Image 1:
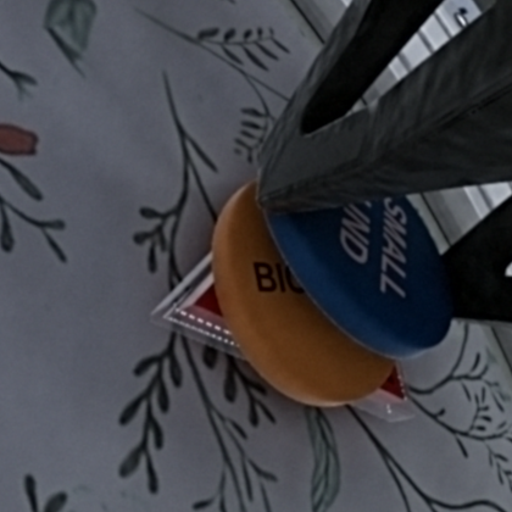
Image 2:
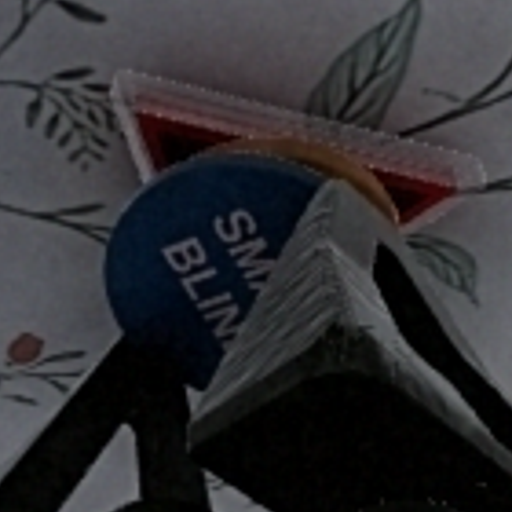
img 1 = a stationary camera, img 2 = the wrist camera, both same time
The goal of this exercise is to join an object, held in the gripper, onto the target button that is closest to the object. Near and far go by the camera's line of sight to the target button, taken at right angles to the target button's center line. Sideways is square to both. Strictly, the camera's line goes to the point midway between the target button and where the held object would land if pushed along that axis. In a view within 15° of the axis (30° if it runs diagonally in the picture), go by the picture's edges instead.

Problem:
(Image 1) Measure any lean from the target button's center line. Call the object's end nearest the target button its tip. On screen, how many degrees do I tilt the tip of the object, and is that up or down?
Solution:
9°, up

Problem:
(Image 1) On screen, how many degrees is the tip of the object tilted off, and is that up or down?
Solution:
9°, down

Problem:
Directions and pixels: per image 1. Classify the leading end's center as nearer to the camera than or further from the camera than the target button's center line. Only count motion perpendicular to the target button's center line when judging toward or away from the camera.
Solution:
Further

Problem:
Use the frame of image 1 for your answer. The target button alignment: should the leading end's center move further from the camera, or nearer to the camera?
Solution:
Nearer

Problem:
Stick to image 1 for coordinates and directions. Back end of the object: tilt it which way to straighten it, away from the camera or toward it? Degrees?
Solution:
Toward the camera, 8°
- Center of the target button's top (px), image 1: (327, 280)
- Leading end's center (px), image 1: (354, 245)
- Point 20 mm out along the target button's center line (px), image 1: (405, 247)
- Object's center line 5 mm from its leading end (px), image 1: (373, 232)
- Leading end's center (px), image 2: (246, 275)
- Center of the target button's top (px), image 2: (267, 264)
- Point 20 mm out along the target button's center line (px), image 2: (269, 344)
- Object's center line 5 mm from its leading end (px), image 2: (242, 291)
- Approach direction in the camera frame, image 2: [0.03, -0.69, 0.73]
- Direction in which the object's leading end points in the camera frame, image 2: [0.18, -0.56, 0.81]
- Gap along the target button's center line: 7.2 mm
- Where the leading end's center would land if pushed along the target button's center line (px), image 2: (246, 248)
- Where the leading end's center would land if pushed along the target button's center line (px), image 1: (329, 257)

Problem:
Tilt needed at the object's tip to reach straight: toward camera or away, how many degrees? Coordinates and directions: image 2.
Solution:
Toward, 9°

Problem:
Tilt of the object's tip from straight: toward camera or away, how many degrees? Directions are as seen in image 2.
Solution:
Away, 9°
